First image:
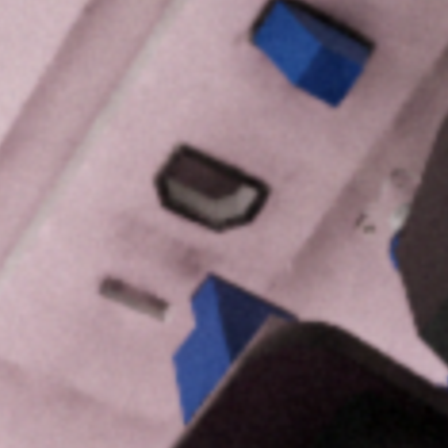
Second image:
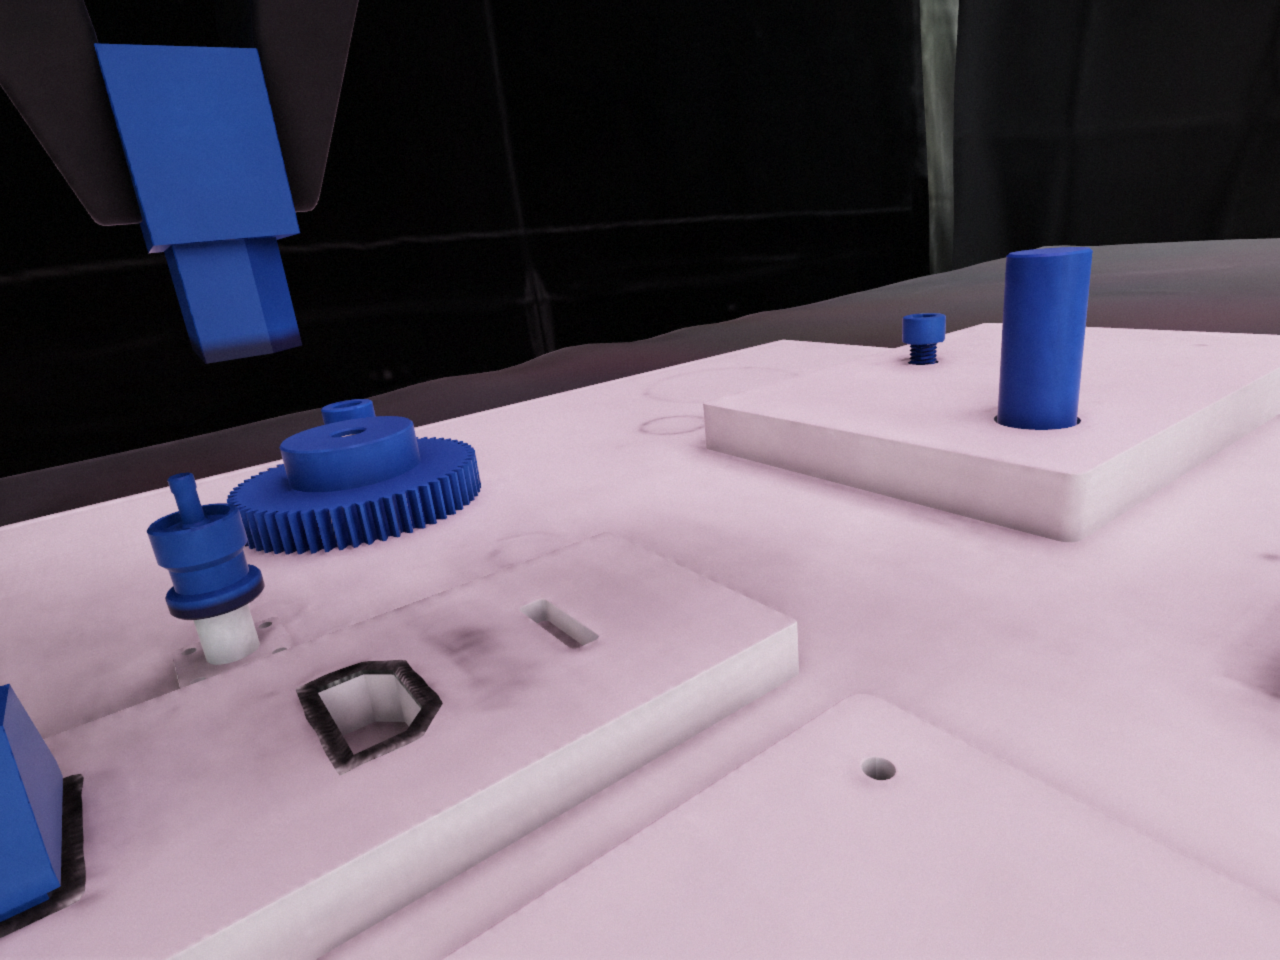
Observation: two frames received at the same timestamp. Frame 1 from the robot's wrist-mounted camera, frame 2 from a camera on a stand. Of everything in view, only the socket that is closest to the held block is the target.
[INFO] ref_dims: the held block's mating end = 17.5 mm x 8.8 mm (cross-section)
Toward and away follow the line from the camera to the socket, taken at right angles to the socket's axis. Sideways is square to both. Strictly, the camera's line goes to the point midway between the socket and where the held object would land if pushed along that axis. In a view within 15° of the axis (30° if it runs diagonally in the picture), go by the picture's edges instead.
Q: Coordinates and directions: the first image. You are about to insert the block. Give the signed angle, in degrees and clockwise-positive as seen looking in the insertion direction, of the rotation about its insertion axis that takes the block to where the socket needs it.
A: -4°
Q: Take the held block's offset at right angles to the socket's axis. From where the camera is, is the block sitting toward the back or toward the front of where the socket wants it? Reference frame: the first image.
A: front
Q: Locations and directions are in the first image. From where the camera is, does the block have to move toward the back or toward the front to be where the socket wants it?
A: back
